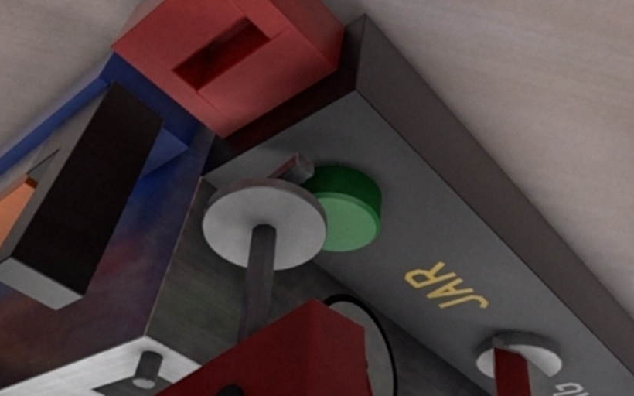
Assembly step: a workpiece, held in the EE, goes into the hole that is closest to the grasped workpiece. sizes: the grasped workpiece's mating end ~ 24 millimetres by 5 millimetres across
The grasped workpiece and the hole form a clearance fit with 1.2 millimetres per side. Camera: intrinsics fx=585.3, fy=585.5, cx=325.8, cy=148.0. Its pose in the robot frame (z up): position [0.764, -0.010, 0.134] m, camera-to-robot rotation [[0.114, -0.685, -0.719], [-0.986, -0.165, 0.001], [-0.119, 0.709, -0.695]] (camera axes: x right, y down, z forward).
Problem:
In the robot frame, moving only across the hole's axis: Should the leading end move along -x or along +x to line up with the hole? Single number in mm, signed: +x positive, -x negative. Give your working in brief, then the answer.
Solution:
Move right ≈ -20.4 mm, along [-0.21, -0.98, 0.00]
Move to the far side ≈ -8.1 mm, along [-0.98, 0.21, 0.00]
x: -20.4 × -0.21 + -8.1 × -0.98 = 12.2 mm
Final answer: 12.2
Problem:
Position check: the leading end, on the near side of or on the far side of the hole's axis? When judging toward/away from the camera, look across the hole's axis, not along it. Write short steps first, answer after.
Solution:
Leading end at [270, 181], hole at [218, 55]
Gap along the axis ≈ 26.4 mm
Pushed straight in, it lands at [289, 105]
Its miss has a component of 24.4 px to the far side
Scale that way ≈ 3.0 px/mm
Offset = 24.4 / 3.0 = 8.1 mm
Final answer: Far side
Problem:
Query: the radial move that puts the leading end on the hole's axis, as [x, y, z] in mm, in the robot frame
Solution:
[12.2, 18.3, 0.0]
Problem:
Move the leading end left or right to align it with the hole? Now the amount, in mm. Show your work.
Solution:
Leading end at [270, 181], hole at [218, 55]
Gap along the axis ≈ 26.4 mm
Pushed straight in, it lands at [289, 105]
Its miss has a component of 82.3 px right
Scale that way ≈ 4.03 px/mm
Offset = 82.3 / 4.03 = 20.4 mm
Final answer: 20.4 mm left
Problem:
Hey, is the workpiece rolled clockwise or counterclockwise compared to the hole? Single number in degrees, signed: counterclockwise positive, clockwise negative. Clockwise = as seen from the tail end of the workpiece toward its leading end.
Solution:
6
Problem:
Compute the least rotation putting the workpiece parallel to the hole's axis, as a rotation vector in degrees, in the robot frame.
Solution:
[-6, -5, 0]
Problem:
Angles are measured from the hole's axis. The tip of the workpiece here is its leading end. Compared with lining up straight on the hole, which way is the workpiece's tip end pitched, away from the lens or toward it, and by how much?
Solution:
Away from the lens, 7°
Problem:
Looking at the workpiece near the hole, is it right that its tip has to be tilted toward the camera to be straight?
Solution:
Yes
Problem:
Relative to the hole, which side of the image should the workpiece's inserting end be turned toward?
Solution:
Right
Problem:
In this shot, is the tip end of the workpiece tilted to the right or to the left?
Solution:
It's tilted to the left.
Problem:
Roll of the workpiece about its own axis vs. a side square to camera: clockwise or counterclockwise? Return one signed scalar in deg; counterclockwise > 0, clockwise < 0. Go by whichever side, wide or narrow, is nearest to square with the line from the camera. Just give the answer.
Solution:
-36
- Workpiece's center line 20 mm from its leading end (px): [262, 250]
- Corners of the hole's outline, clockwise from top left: [172, 70], [245, 16], [268, 39], [195, 90]
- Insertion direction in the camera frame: [0.12, -0.71, 0.69]
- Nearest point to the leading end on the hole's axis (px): [188, 130]
